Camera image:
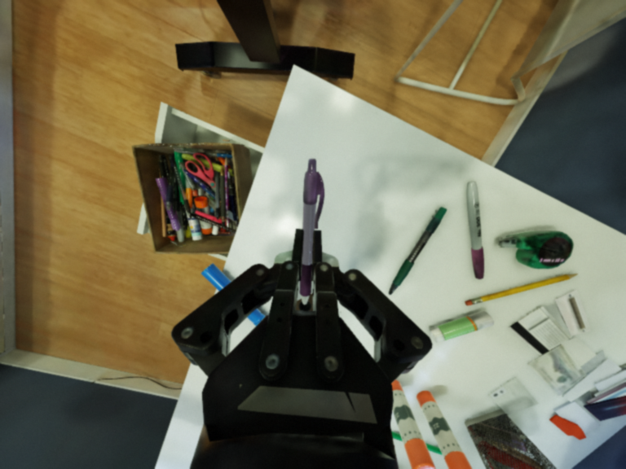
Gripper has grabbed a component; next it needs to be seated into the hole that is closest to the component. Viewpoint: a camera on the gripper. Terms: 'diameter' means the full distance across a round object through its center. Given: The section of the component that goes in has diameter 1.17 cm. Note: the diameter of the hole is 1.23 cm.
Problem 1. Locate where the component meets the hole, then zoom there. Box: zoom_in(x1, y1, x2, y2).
zoom_in(260, 240, 360, 340)
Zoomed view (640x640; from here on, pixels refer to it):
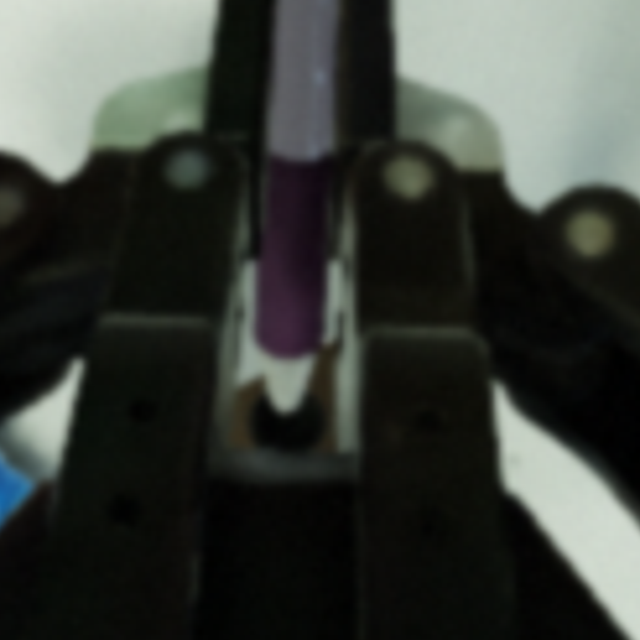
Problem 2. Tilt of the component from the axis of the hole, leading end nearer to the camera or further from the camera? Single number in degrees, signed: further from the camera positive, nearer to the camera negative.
-12.3
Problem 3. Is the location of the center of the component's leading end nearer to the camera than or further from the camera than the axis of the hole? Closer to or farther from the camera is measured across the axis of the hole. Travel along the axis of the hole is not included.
nearer
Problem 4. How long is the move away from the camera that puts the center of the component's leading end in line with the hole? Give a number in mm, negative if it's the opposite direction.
5.2
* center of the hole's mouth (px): [287, 421]
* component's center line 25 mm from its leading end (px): [291, 287]
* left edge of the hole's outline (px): [251, 420]
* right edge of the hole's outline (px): [322, 422]
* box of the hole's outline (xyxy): [251, 389, 322, 455]
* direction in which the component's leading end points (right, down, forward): [-0.06, 0.87, 0.49]
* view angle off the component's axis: 42.2 degrees
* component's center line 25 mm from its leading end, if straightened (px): [289, 315]
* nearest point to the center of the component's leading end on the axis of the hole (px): [289, 374]
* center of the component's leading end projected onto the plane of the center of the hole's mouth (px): [283, 449]
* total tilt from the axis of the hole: 12.3 degrees
